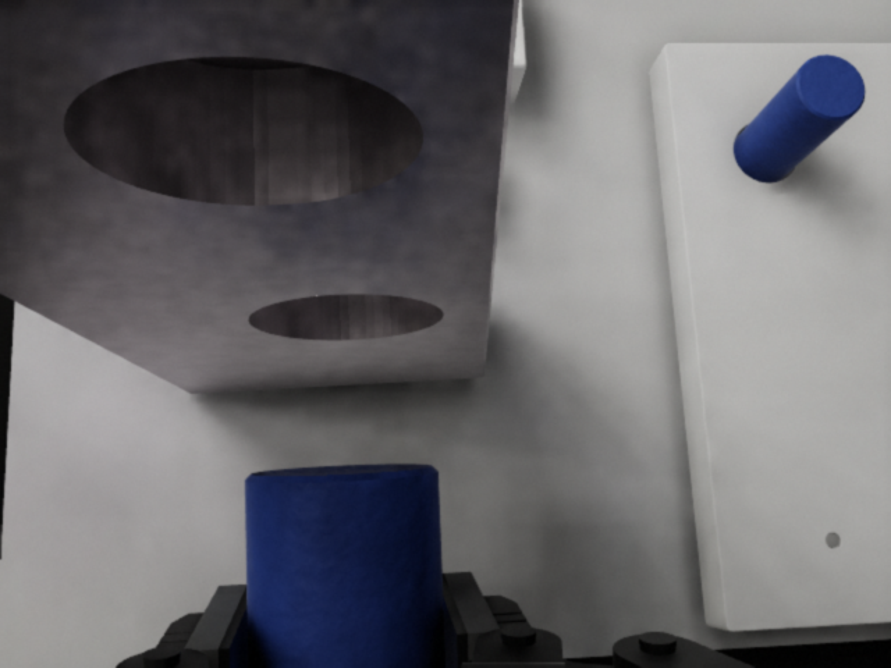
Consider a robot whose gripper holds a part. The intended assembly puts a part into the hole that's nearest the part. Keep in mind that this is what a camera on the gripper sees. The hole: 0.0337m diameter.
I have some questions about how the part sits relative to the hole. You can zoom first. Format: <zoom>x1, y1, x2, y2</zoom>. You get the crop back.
<zoom>150, 148, 670, 668</zoom>
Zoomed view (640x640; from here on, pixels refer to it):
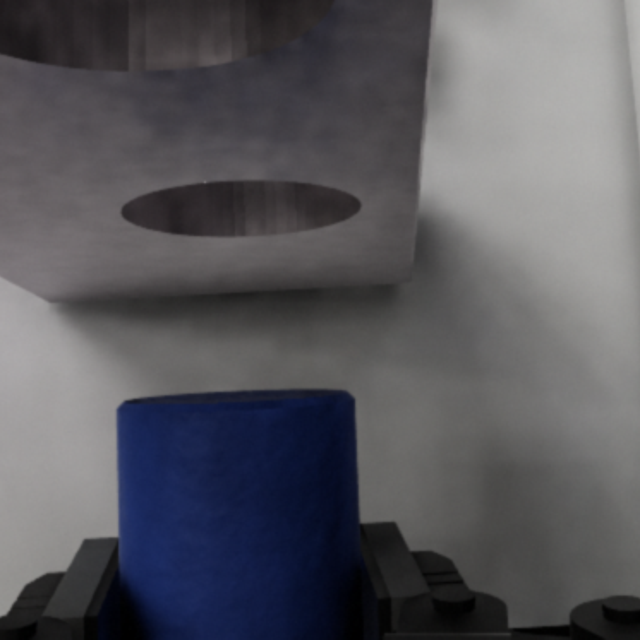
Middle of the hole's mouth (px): (242, 211)
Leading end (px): (236, 396)
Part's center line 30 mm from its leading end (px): (243, 617)
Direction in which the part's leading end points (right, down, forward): [-0.04, -1.00, 0.09]
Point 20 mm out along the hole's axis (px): (246, 352)
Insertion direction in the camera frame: [-0.05, -0.98, 0.22]
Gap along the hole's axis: 25.7 mm
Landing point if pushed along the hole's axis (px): (231, 216)
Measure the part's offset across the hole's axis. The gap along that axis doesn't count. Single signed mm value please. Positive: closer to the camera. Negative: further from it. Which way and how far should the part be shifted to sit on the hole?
2.7
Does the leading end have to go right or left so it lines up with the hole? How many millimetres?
Right, 1.6 mm
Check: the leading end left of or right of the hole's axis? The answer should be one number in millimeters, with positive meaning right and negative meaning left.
-1.6
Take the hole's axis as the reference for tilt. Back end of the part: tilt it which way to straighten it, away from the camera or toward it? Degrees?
Toward the camera, 7°
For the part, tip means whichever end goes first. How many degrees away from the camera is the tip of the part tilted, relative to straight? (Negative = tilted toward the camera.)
-7°
